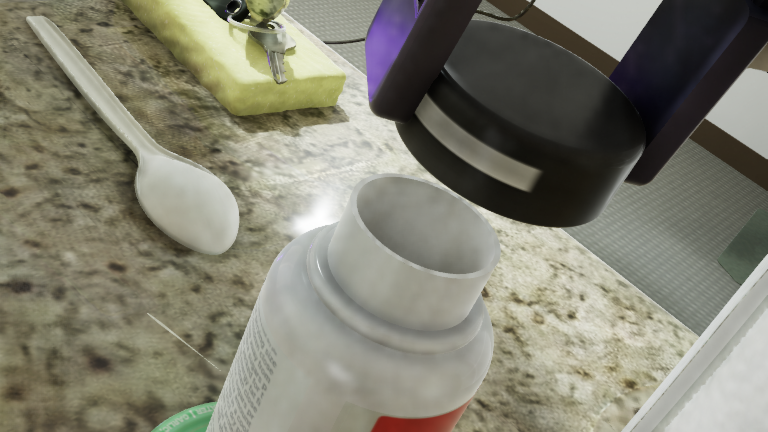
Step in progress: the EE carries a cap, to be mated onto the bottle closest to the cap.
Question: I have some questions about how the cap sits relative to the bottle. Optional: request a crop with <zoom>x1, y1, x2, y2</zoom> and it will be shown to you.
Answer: <zoom>260, 12, 680, 432</zoom>
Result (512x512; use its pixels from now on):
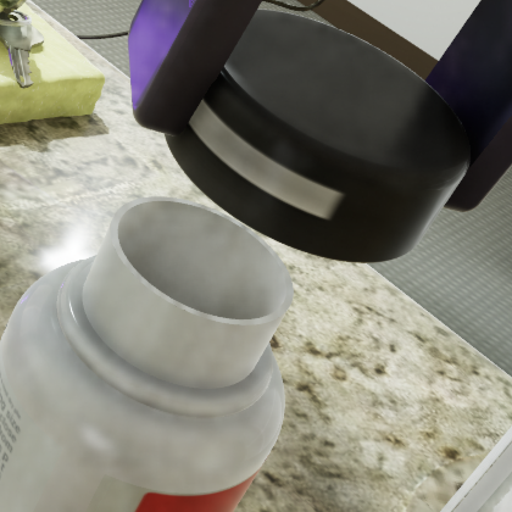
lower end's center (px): [293, 168]
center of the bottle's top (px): [203, 256]
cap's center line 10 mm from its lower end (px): [325, 110]
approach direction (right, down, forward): [-0.36, 0.76, 0.54]
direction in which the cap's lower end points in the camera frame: [-0.35, 0.74, 0.57]
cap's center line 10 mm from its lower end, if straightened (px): [325, 109]
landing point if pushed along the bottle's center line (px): [224, 298]
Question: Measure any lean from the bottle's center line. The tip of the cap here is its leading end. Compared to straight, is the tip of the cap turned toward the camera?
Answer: No
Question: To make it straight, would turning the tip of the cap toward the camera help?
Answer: Yes
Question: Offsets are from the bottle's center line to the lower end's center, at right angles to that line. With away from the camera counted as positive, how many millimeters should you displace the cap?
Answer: 8.1 mm
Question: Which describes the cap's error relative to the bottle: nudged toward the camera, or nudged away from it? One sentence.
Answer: It's nudged toward the camera.
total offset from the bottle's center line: 10.0 mm
